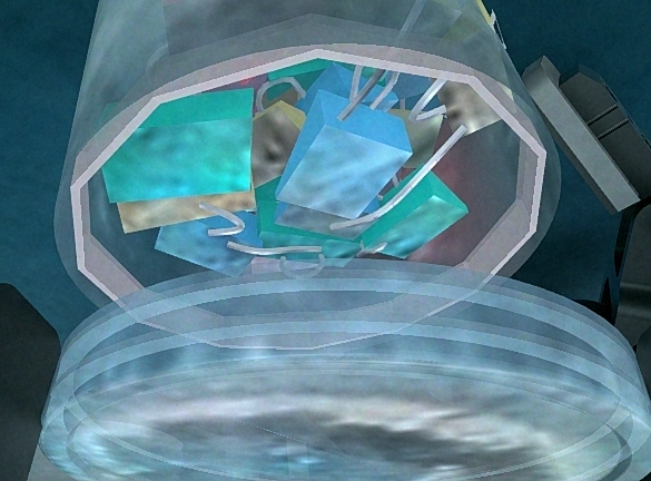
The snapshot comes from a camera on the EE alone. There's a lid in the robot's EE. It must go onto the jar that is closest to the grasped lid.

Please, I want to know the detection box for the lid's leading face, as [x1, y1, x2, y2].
[58, 258, 637, 476]
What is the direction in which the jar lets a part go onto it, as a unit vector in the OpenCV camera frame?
[-0.10, -0.80, 0.59]
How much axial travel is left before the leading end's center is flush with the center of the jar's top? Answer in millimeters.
29.3 mm
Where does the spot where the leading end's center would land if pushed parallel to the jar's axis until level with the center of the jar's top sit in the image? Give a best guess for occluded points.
[320, 279]
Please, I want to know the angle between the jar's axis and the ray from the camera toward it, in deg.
55
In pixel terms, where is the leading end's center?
[338, 409]
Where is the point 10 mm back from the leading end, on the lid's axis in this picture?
[339, 464]
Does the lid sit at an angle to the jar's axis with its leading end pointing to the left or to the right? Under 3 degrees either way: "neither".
right
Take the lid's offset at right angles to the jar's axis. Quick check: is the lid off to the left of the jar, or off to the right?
It's off to the right.
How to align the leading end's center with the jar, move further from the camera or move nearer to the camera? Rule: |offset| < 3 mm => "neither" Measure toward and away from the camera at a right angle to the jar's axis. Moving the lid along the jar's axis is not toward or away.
nearer
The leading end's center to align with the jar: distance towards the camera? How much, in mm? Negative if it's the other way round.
+11.8
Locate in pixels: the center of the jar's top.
[311, 250]
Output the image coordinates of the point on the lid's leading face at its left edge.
[83, 410]
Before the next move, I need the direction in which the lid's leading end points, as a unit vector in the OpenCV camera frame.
[0.03, -0.80, 0.59]
